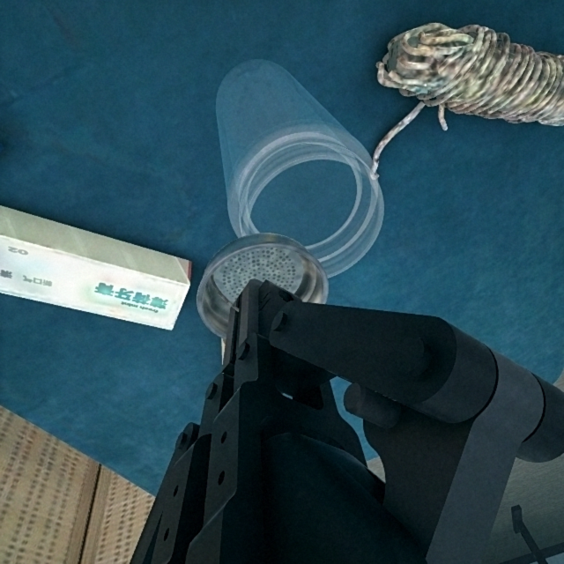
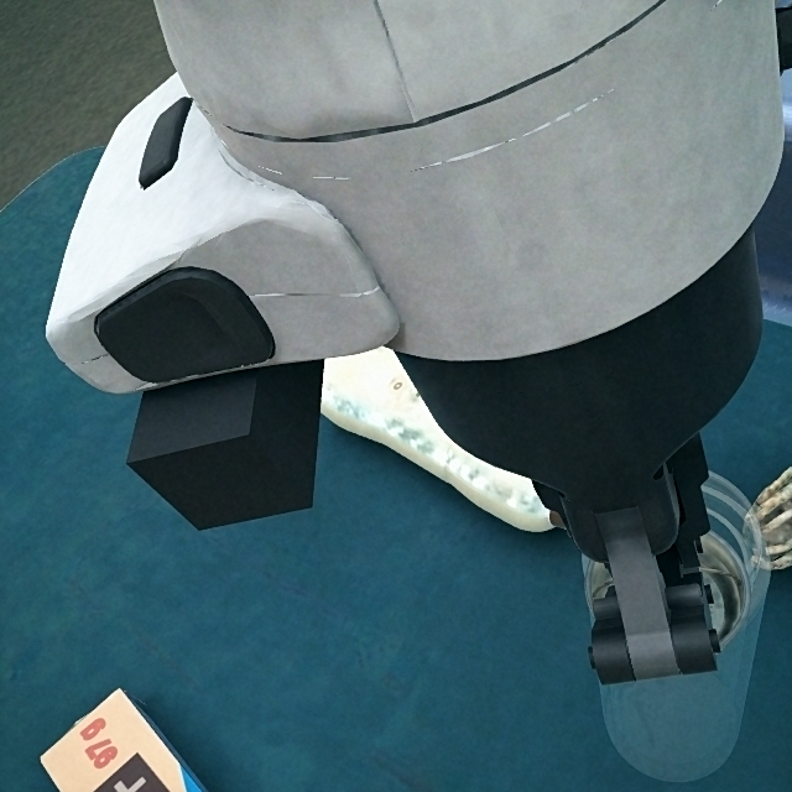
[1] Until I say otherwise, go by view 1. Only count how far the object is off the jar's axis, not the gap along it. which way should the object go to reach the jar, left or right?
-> right

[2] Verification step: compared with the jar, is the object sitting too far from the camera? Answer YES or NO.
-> YES
